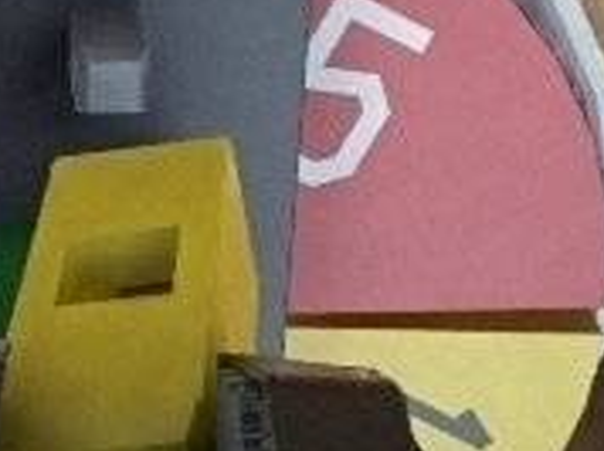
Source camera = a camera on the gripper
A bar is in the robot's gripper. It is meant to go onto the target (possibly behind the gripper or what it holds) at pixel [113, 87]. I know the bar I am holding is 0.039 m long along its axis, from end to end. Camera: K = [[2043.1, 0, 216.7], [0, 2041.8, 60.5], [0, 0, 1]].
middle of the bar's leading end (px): [157, 223]
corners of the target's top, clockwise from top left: [82, 57], [146, 58], [143, 117], [80, 116]
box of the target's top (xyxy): [80, 57, 146, 117]
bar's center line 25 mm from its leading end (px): [128, 403]
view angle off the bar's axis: 30°
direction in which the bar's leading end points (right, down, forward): [0.05, -0.42, 0.91]
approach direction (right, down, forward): [-0.12, -0.37, 0.92]
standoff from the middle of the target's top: 27 mm
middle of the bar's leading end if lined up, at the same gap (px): [138, 214]
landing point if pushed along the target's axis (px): [130, 95]

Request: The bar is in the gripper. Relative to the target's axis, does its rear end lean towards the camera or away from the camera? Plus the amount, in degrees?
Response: away, 1°

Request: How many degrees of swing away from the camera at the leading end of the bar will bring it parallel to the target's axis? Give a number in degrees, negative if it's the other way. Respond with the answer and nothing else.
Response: 1

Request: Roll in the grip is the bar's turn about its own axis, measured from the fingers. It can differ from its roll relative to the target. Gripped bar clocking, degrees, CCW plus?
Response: +13°

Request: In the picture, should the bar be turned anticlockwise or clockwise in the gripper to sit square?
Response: clockwise

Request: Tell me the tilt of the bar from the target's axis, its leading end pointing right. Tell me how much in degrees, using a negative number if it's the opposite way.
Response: 10

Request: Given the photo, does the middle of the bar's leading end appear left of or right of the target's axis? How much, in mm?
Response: right, 1 mm

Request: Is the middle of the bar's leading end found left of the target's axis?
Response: no

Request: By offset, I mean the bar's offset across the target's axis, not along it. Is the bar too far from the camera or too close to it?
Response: Too far from the camera, by 1 mm.

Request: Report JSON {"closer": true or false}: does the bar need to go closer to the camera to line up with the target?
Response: {"closer": true}

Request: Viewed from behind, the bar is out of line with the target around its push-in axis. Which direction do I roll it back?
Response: Clockwise

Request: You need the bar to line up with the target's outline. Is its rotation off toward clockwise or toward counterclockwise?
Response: It's off toward counterclockwise.
